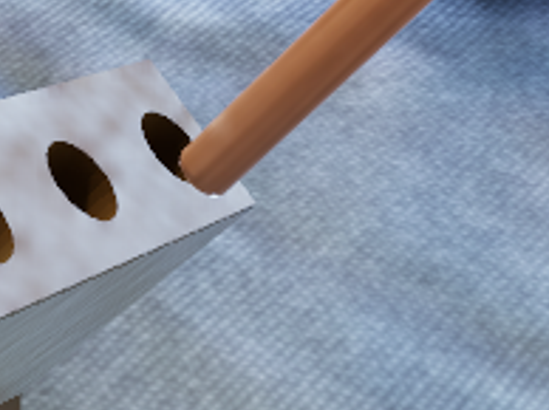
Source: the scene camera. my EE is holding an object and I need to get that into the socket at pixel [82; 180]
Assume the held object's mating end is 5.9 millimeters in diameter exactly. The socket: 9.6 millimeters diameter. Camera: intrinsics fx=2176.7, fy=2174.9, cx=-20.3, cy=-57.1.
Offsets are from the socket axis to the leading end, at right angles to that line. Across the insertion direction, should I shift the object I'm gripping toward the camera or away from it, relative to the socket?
I should shift it away from the camera.
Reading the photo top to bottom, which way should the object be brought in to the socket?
Toward the top
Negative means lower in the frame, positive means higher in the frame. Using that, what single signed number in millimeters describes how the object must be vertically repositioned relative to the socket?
+6.9 mm
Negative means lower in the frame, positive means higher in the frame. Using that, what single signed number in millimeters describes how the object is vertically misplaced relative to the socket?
-6.9 mm
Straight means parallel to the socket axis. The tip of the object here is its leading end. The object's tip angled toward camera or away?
toward
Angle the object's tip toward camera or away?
away
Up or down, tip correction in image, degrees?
Up 4°
